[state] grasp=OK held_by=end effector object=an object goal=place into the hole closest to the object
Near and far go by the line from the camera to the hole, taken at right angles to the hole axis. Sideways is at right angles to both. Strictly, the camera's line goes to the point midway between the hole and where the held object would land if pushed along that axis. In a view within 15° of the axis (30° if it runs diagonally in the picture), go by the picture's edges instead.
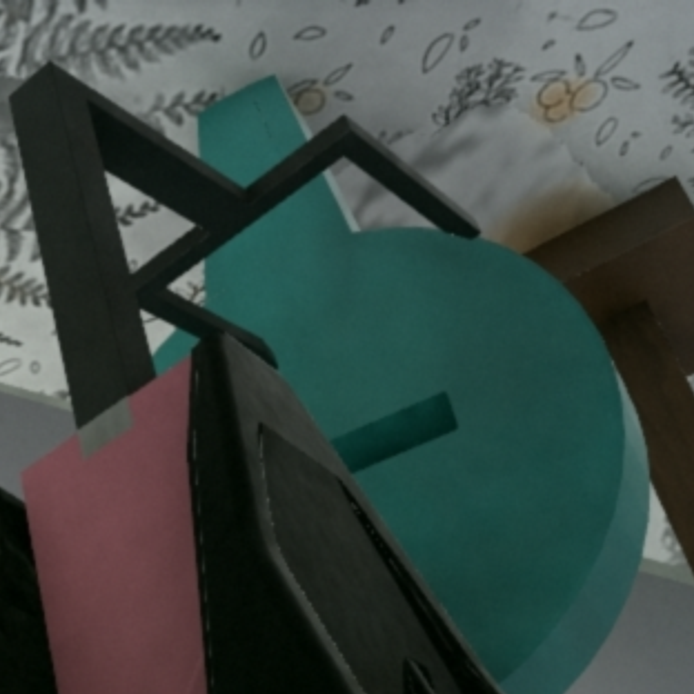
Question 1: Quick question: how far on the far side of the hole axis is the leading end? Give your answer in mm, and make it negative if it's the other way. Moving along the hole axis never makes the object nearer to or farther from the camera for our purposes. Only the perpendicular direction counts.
4.8
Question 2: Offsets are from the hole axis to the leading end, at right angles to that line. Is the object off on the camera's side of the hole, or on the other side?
the other side
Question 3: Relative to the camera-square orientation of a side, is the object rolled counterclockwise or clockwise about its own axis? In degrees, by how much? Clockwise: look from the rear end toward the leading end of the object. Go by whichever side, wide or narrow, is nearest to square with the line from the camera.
clockwise, 30°
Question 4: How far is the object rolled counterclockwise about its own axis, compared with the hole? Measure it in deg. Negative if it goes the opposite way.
1
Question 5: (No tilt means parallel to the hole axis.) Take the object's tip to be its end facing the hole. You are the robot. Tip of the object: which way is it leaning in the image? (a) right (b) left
a
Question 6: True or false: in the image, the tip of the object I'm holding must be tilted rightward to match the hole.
False
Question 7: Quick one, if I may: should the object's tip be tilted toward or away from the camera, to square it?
Toward
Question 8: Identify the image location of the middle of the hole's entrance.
x=324, y=463
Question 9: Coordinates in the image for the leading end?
x=368, y=299
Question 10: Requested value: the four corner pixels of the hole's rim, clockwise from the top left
x=200, y=496, x=446, y=390, x=459, y=428, x=206, y=535
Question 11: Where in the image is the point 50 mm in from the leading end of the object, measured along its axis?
x=178, y=180
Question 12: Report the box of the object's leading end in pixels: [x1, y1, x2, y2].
[266, 218, 481, 374]
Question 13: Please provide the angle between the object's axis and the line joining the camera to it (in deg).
40°
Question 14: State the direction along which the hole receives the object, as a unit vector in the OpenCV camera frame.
[0.46, 0.52, 0.72]
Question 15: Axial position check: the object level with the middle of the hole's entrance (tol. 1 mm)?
no
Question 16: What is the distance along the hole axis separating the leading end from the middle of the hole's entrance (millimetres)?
22.2 mm
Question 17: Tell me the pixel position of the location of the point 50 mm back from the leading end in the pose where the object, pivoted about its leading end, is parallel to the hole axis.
x=234, y=107
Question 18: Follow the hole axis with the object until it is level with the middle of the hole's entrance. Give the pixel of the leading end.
x=415, y=366
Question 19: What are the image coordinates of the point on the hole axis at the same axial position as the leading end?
x=270, y=404
